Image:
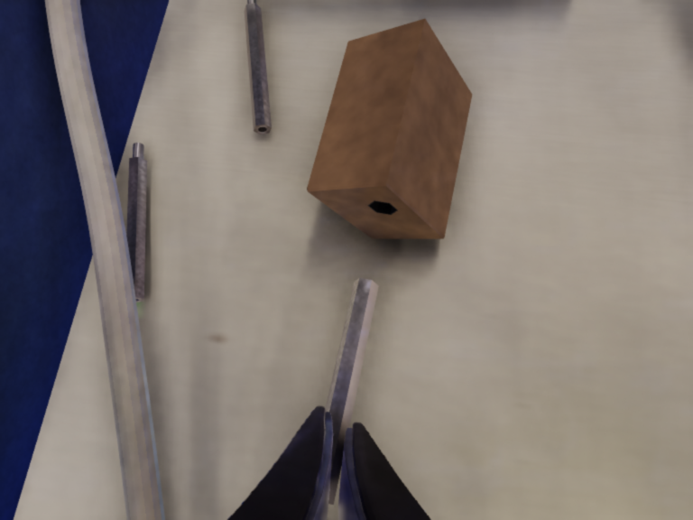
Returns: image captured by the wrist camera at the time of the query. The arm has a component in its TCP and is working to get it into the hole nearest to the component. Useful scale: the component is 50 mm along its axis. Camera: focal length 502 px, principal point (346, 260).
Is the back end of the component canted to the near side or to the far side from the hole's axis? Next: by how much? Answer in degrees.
8 degrees to the near side
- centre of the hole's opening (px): (382, 207)
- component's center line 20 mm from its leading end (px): (347, 372)
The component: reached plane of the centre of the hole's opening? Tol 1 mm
no
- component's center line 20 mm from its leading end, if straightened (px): (345, 374)
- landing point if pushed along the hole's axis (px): (383, 209)
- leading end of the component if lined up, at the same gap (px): (365, 282)
